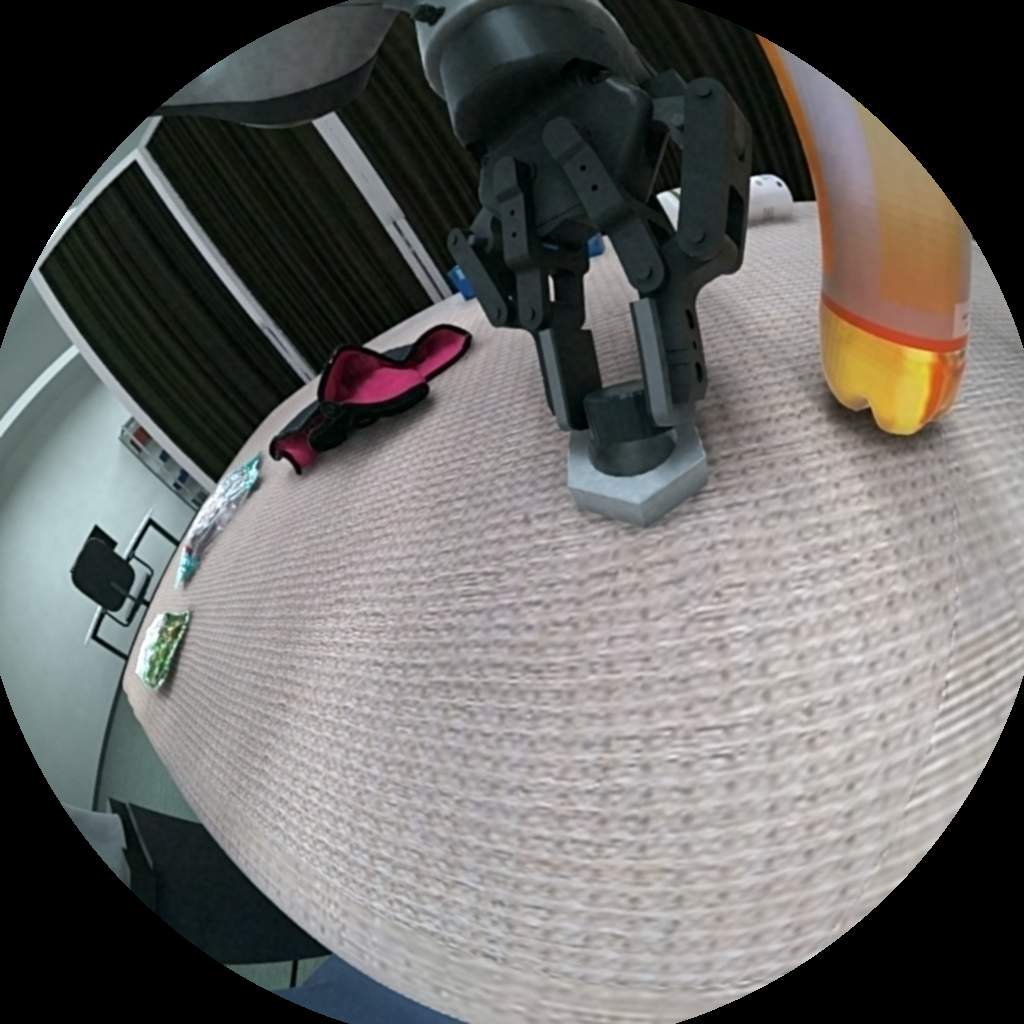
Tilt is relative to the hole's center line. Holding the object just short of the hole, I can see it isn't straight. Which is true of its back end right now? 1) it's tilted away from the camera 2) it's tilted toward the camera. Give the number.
1

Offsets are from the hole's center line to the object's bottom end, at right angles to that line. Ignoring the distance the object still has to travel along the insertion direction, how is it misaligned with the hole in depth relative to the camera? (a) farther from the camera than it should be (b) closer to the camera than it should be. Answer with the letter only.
b

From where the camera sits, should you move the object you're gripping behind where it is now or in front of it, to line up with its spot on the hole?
Behind

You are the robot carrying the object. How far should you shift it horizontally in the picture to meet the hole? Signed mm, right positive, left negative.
-3 mm
